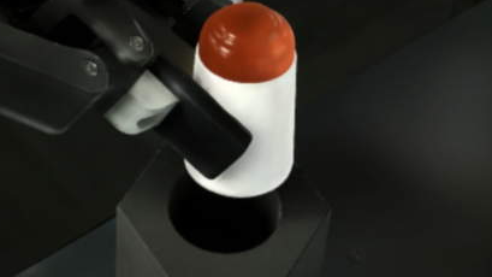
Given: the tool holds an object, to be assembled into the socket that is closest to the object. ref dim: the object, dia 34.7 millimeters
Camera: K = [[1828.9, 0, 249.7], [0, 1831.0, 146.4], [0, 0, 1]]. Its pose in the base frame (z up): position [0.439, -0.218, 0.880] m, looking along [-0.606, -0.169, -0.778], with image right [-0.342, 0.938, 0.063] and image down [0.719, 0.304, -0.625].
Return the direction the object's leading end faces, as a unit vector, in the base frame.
[0.14, 0.05, -0.99]
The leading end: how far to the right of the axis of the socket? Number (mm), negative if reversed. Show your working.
Leading end at [237, 164], socket at [224, 207]
Gap along the axis ≈ 10.7 mm
Pushed straight in, it lands at [235, 184]
Its miss has a component of 9.4 px to the right
Scale that way ≈ 3.13 px/mm
Offset = 9.4 / 3.13 = 3.0 mm
Answer: 3.0
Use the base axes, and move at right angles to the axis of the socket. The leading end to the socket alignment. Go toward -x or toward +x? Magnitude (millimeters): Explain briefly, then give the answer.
Move to the right ≈ -3.0 mm, along [-0.28, 0.96, 0.00]
Move further from the camera ≈ -9.3 mm, along [-0.96, -0.28, 0.00]
x: -3.0 × -0.28 + -9.3 × -0.96 = 9.8 mm
Answer: 9.8 mm +x
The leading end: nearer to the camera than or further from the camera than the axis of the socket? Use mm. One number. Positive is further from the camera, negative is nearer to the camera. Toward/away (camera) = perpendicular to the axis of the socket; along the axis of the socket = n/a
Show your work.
Leading end at [237, 164], socket at [224, 207]
Gap along the axis ≈ 10.7 mm
Pushed straight in, it lands at [235, 184]
Its miss has a component of 23.3 px further from the camera
Scale that way ≈ 2.49 px/mm
Offset = 23.3 / 2.49 = 9.4 mm
Answer: 9.4
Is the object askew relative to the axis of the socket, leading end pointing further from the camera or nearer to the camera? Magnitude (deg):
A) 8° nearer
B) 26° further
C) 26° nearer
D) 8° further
A
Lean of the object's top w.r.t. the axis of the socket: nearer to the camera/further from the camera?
Further
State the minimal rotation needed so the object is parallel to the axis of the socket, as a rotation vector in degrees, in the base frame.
[-3, 8, 0]
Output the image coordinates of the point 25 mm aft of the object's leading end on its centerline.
[242, 104]
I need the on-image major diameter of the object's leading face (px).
104
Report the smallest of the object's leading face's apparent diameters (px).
71
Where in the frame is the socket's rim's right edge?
[281, 212]
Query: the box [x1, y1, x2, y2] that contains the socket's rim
[167, 162, 281, 253]
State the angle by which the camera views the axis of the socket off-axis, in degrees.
37
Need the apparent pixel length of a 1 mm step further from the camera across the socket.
2.5
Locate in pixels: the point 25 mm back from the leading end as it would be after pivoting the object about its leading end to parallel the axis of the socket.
[242, 113]
